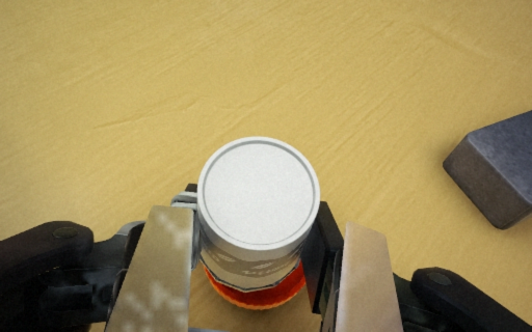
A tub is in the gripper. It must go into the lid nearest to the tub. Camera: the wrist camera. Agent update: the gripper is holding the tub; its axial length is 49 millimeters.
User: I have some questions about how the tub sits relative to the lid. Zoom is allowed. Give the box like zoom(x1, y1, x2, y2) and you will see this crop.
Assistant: zoom(110, 92, 350, 332)
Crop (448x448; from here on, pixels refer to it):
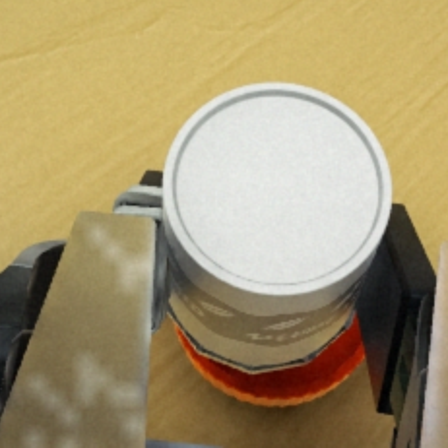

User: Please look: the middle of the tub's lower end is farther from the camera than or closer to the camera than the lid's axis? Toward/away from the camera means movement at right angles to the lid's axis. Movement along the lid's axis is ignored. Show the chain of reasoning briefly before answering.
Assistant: Bottom at x=262, y=267, lid at x=277, y=288
Gap along the axis ≈ 15.4 mm
Pushed straight in, it lands at x=257, y=293
Its miss has a component of 8.7 px closer to the camera
Scale that way ≈ 3.92 px/mm
Offset = 8.7 / 3.92 = 2.2 mm
So: closer

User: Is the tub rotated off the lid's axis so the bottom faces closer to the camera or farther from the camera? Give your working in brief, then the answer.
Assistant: Bottom at x=262, y=267
30 mm back along its center line: x=271, y=221
If it were straight, that would be at x=273, y=200
The difference has a component of 20.5 px closer to the camera
At about 4.76 px/mm, that's 20.5 / 4.76 = 4.3 mm
Its rear end leans asin(4.3 / 30) = 8° that way, so its bottom points farther from the camera
So: farther

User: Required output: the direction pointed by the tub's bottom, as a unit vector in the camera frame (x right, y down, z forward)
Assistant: [-0.09, 0.45, 0.89]

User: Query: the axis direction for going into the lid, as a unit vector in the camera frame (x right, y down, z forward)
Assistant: [-0.10, 0.57, 0.82]

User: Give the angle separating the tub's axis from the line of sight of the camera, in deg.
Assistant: 16

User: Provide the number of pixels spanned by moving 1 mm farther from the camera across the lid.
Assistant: 3.9
